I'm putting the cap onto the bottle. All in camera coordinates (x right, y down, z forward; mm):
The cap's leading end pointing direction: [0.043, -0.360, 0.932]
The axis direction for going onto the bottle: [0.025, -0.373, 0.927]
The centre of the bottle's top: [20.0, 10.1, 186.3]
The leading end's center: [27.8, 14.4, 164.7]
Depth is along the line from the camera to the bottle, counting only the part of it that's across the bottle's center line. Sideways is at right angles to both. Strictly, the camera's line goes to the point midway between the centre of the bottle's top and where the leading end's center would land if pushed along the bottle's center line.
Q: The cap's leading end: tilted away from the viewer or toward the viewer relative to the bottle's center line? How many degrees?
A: 1 degree away
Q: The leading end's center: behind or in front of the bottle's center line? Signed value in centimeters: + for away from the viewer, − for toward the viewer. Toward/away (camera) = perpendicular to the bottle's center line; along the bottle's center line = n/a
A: -0.2
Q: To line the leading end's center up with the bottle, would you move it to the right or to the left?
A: Left
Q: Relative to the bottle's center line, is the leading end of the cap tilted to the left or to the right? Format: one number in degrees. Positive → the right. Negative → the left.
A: 1
